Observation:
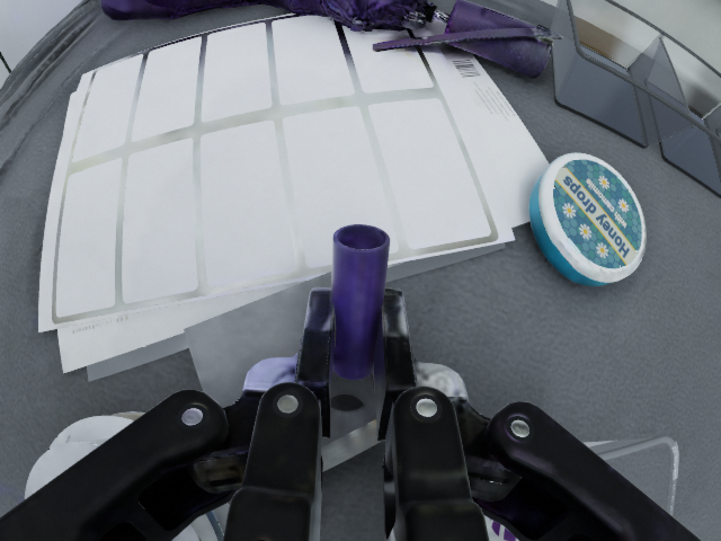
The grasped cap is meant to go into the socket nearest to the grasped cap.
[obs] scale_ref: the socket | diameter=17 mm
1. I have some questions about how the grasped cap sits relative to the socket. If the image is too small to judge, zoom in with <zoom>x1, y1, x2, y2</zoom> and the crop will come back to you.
<zoom>230, 190, 470, 430</zoom>
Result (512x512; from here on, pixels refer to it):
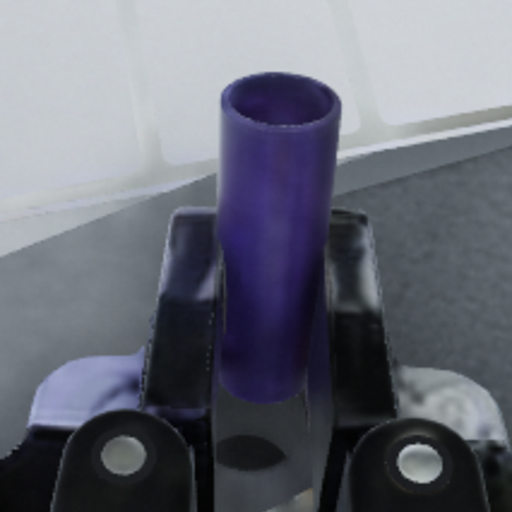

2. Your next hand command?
Tilt the grasped cap's tail end 14° nearer to the camera, pivoting on its leading end. Shift the grasped cap 1.8 mm to the left and 6.9 mm nearer to the camera. Then push it straight in.

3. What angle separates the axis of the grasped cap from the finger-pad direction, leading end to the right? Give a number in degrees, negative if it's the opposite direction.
0
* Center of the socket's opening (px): (248, 417)
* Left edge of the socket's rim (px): (190, 413)
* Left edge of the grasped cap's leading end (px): (214, 364)
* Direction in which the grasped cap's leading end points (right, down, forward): [-0.06, 0.83, 0.55]
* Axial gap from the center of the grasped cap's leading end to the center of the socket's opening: 3.1 mm
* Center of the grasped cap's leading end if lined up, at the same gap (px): (248, 408)
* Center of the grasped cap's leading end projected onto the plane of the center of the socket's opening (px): (262, 377)
